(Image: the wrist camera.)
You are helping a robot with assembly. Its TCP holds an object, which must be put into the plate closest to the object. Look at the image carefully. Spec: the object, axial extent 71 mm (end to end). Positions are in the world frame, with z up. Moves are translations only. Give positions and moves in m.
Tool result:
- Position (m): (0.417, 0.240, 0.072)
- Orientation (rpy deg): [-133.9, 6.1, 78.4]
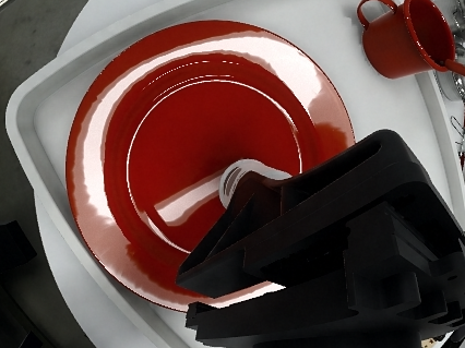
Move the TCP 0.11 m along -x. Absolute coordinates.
(0.307, 0.240, 0.072)
